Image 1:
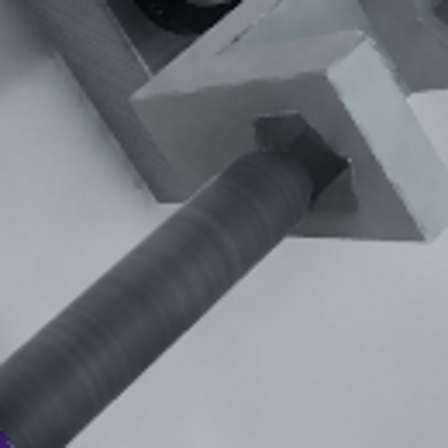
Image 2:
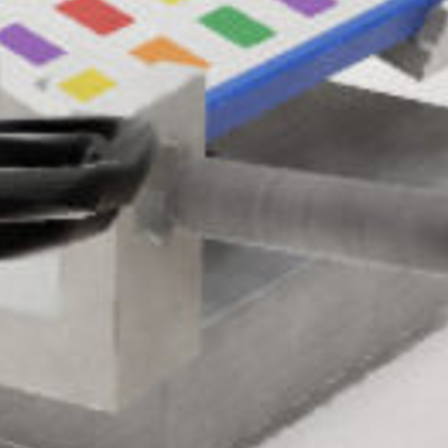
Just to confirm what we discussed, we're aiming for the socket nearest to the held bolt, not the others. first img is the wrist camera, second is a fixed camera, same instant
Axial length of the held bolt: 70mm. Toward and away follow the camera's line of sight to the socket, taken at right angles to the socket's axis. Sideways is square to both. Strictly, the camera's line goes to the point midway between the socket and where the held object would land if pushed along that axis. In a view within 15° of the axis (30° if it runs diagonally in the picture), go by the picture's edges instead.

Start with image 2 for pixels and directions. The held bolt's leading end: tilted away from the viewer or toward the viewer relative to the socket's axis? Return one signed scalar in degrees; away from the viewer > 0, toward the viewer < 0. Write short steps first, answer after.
Leading end at x=177, y=192
20 mm back along its center line: x=351, y=220
If it were straight, that would be at x=356, y=232
The difference has a component of 7.1 px toward the viewer
At about 4.19 px/mm, that's 7.1 / 4.19 = 1.7 mm
Its rear end leans asin(1.7 / 20) = 5° that way, so its leading end points away from the viewer
Final answer: 5

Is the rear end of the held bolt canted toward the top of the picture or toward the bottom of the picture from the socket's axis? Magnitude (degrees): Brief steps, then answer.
Leading end at x=177, y=192
20 mm back along its center line: x=351, y=220
If it were straight, that would be at x=356, y=232
The difference has a component of 10.9 px toward the top of the picture
At about 10.23 px/mm, that's 10.9 / 10.23 = 1.1 mm
Its rear end leans asin(1.1 / 20) = 3° that way, so its leading end points toward the bottom of the picture
Final answer: up, 3 deg

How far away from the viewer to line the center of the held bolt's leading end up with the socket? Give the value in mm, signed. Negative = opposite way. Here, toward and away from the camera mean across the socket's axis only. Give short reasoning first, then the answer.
Image 2: leading end at x=177, y=192, socket at x=162, y=186
Image 1: leading end at x=287, y=173, socket at x=302, y=162
Let g be the gap along the axis, d the offset away from image 2's camera, and s the offset downward in image 2
s ≈ 0.3 mm
In image 2 it looks 1.6 mm out along the axis: 0.89 g + 0.45 d = 1.6
In image 1 it looks -0.3 mm across the axis (down is positive): 0.67 d - 0.74 s = -0.3
Solving: g = 1.9 mm, d = -0.1 mm
Final answer: 0.1
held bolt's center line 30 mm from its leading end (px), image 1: x=52, y=386
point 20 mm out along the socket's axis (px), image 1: x=152, y=306
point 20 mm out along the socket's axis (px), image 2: x=340, y=226
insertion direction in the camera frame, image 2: [-0.82, -0.17, 0.54]
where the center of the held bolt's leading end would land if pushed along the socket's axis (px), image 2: x=161, y=189
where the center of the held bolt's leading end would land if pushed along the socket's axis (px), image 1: x=300, y=160

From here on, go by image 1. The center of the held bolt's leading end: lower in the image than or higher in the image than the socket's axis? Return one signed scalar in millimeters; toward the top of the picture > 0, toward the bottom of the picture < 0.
0.3
